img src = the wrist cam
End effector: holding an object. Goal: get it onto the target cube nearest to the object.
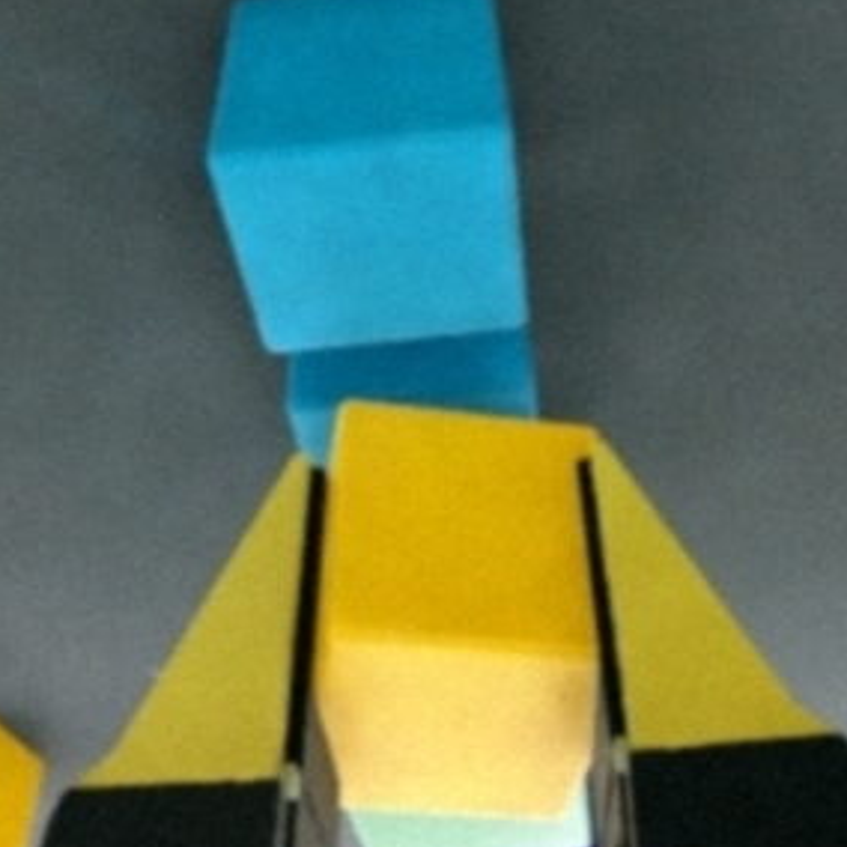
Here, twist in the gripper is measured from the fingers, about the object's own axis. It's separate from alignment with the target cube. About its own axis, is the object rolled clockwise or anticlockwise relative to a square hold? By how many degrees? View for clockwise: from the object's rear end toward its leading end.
16 degrees clockwise
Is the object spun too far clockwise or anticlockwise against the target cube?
clockwise
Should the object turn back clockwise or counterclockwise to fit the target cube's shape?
counterclockwise
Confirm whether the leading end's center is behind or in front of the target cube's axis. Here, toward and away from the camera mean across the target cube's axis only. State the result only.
in front
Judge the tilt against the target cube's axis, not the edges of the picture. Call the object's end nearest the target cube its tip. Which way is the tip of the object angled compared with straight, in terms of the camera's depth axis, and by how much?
Away from the camera, 8°
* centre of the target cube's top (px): [423, 467]
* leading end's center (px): [447, 498]
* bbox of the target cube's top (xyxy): [283, 381, 546, 542]
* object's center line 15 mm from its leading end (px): [452, 606]
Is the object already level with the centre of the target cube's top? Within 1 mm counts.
no
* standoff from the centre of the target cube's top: 7 mm
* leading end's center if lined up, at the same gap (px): [425, 518]
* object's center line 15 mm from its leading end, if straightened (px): [454, 616]
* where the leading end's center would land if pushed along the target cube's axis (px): [445, 447]
